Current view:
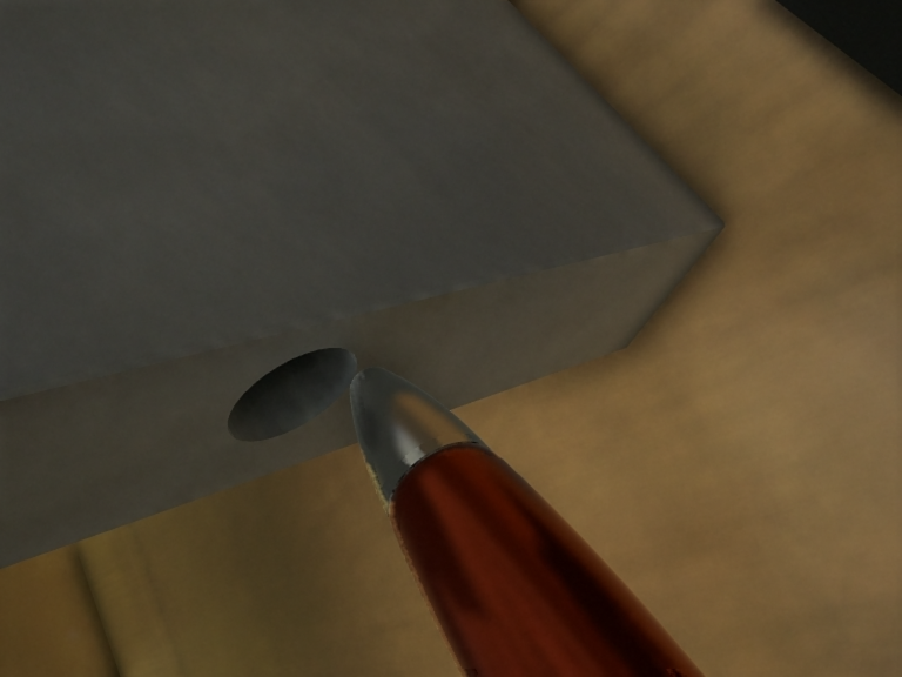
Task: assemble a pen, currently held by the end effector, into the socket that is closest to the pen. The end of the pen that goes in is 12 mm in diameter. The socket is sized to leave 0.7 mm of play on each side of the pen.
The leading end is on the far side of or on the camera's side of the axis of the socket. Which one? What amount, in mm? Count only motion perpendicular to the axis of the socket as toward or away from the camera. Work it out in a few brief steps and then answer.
Leading end at (367, 381), socket at (294, 395)
Gap along the axis ≈ 3.0 mm
Pushed straight in, it lands at (350, 356)
Its miss has a component of 2.0 px towards the camera
Scale that way ≈ 4.74 px/mm
Offset = 2.0 / 4.74 = 0.4 mm
So: 0.4 mm to the camera's side

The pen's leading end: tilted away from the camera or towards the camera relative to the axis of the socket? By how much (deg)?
21° away

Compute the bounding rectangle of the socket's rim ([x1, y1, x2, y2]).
[227, 347, 356, 441]

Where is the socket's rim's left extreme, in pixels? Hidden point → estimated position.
(231, 436)

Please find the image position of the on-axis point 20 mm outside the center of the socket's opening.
(411, 579)

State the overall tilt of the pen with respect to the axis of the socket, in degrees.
21
